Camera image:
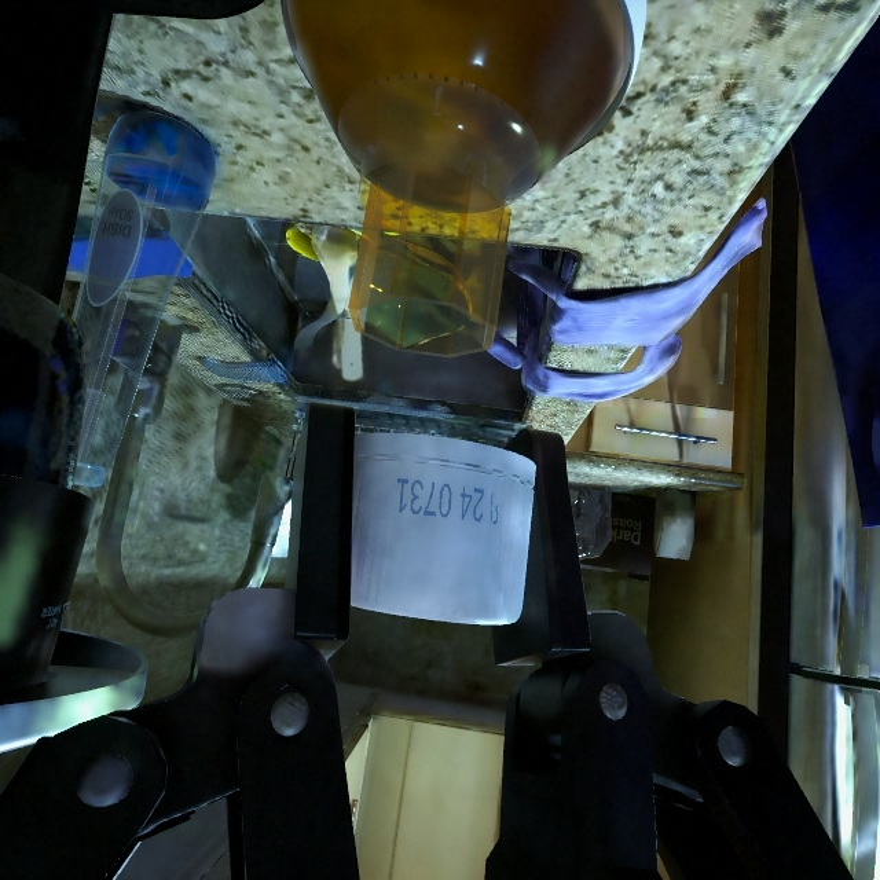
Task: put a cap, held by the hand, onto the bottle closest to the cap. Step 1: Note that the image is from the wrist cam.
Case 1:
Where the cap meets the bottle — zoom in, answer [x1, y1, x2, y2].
[250, 260, 730, 740]
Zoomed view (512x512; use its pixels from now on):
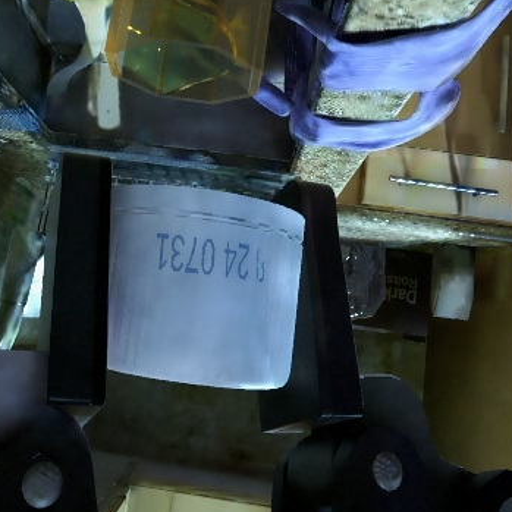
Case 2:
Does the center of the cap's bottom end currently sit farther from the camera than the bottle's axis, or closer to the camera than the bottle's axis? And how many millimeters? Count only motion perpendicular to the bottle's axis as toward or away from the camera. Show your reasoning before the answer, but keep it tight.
Leading end at [204, 208], bottle at [183, 74]
Gap along the axis ≈ 20.4 mm
Pushed straight on, it lands at [222, 83]
Its miss has a component of 3.0 px farther from the camera
Scale that way ≈ 2.41 px/mm
Offset = 3.0 / 2.41 = 1.2 mm
Final answer: Farther, 1.2 mm
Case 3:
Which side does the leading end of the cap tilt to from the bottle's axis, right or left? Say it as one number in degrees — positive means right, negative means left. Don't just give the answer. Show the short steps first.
Leading end at [204, 208]
20 mm back along its center line: [187, 341]
If it were straight, that would be at [185, 341]
The difference has a component of 1.6 px right
At about 6.83 px/mm, that's 1.6 / 6.83 = 0.2 mm
Its tail end leans asin(0.2 / 20) = 1° that way, so its leading end points left
Final answer: -1
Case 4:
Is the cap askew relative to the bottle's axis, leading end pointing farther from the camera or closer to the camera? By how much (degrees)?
Closer, 1°
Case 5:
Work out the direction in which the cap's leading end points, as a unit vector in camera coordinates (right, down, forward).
[0.13, -0.97, 0.20]
